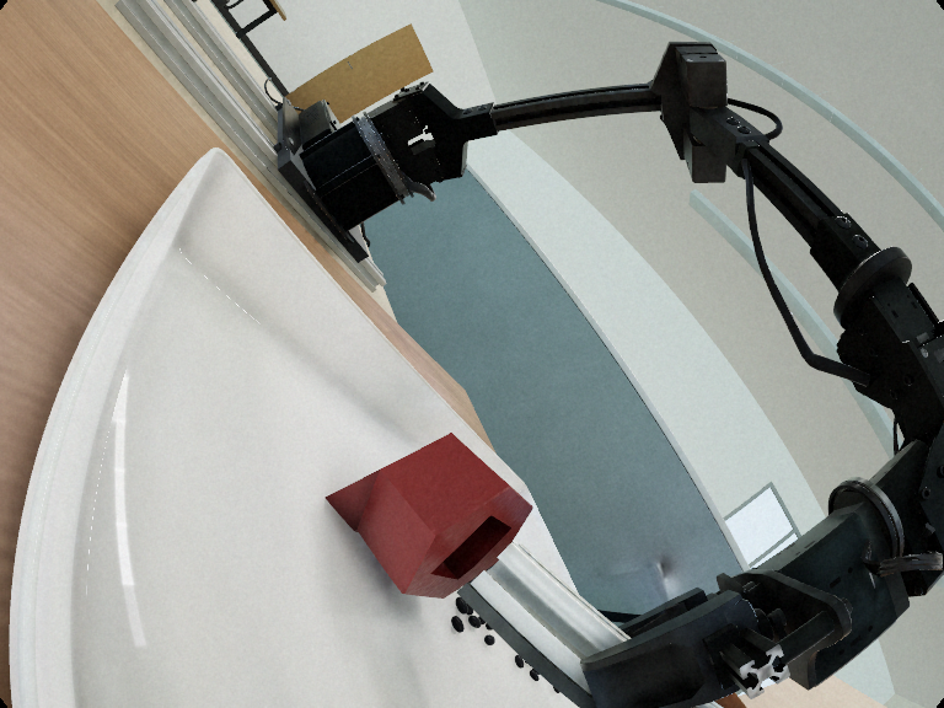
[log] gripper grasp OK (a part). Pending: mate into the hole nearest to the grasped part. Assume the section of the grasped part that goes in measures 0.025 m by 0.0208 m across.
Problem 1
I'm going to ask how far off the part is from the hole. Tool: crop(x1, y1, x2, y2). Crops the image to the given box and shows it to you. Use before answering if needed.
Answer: crop(390, 450, 640, 700)
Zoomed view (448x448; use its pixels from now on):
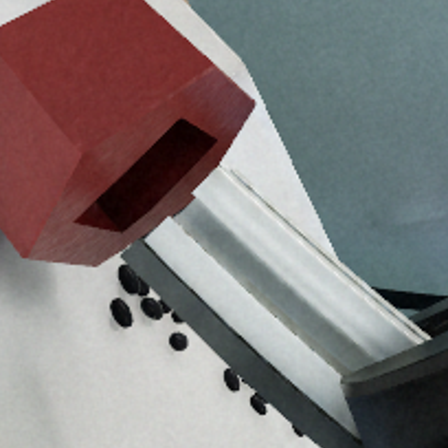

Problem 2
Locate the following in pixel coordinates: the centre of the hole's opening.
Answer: (150, 180)

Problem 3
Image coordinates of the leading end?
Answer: (180, 210)

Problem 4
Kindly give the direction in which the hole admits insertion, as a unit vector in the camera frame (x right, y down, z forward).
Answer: [-0.62, -0.43, 0.65]

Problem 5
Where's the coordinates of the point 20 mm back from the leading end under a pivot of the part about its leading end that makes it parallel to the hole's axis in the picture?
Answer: (251, 281)

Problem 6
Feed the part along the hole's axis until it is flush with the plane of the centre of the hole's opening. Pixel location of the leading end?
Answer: (154, 182)

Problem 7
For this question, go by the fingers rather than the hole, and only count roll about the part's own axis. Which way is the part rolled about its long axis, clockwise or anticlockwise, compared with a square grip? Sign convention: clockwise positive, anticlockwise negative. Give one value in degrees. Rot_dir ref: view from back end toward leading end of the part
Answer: 2

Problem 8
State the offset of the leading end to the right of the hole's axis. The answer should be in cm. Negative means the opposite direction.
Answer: 0.0

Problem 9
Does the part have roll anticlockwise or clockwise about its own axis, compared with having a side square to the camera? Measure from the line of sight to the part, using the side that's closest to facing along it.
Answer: anticlockwise

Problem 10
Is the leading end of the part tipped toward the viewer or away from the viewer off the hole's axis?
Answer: toward

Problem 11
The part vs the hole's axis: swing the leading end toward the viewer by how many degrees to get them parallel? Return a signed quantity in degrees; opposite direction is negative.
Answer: -8
